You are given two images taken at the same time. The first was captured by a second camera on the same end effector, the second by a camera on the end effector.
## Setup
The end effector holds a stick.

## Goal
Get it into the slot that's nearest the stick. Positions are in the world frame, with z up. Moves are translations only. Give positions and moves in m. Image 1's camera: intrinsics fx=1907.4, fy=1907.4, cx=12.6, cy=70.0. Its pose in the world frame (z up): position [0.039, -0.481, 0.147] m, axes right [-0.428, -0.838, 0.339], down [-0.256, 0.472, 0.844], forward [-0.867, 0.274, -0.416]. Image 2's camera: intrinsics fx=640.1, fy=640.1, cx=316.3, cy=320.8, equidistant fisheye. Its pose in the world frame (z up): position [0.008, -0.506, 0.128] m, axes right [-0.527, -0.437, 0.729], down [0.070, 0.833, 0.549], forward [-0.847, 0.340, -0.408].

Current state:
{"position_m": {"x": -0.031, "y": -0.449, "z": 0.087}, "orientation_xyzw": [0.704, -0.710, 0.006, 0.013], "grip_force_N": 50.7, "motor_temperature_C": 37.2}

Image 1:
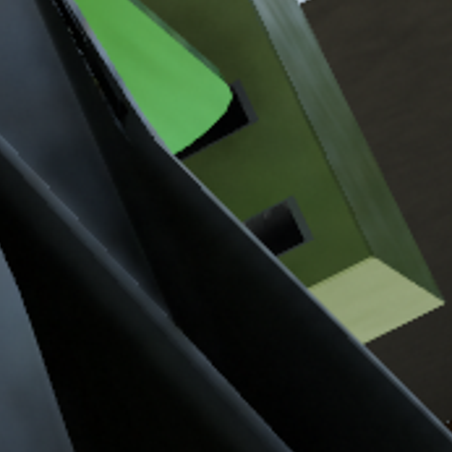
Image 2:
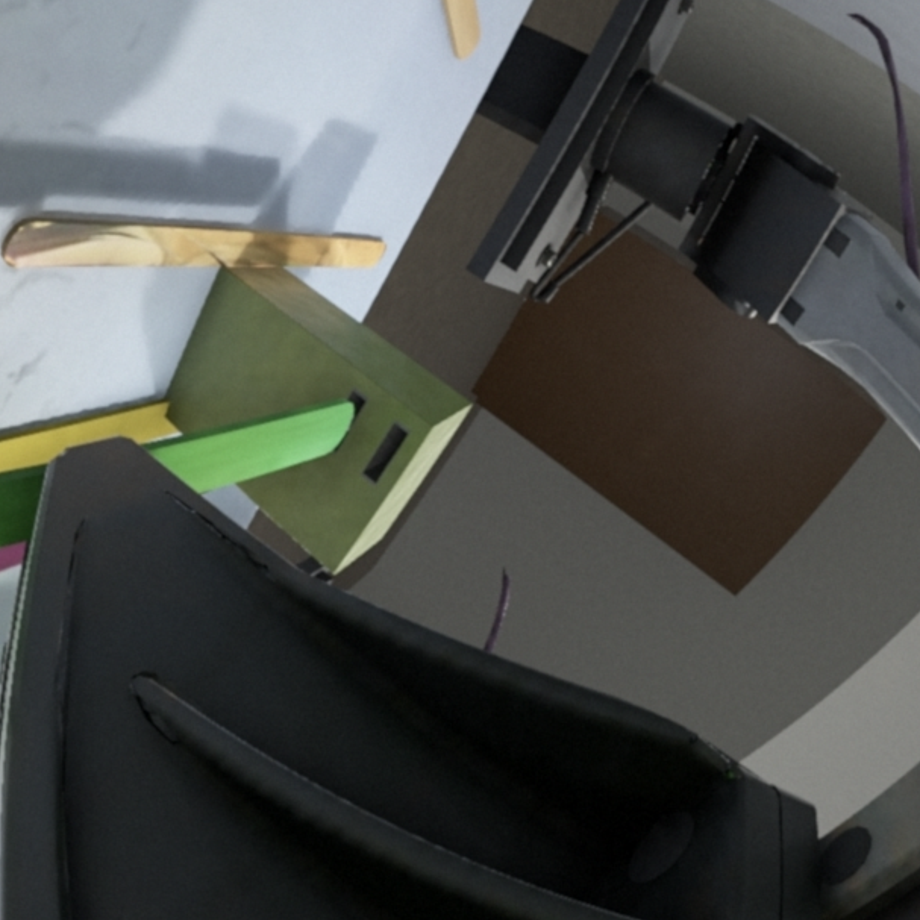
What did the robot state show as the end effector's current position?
{"x": -0.031, "y": -0.449, "z": 0.087}
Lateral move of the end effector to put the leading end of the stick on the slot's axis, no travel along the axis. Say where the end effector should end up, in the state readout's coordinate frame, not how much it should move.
{"x": -0.031, "y": -0.447, "z": 0.085}
